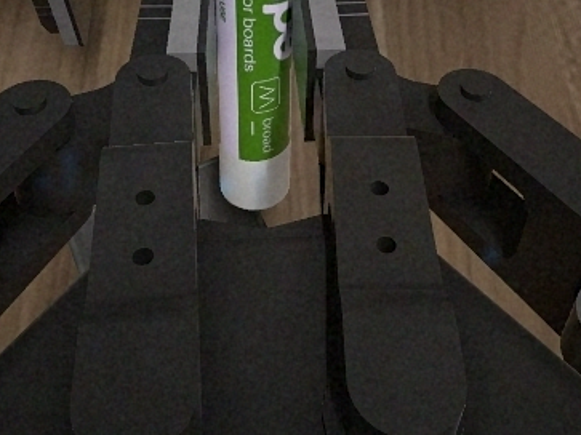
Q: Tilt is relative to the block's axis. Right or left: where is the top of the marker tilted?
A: right
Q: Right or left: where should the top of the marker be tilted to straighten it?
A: left
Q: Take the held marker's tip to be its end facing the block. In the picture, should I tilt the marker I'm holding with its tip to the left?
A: No
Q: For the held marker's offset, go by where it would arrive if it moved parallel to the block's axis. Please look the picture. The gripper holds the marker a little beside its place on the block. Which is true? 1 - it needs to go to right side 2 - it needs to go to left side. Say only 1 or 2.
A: 2
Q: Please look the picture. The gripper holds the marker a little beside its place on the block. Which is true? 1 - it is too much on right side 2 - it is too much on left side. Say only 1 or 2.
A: 1
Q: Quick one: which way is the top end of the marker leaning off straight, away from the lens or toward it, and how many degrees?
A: Away from the lens, 14°
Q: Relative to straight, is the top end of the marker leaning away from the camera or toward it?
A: It leans 14 degrees away from the camera.
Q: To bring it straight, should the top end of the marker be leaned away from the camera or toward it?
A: Lean it 14 degrees toward the camera.
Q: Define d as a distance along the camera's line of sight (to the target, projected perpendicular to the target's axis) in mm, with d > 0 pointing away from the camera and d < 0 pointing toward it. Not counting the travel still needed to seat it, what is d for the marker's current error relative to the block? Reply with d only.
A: 5.4
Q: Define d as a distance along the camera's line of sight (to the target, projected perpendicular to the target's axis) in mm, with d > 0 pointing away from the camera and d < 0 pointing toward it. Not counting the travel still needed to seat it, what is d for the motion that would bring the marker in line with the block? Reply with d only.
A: -5.4
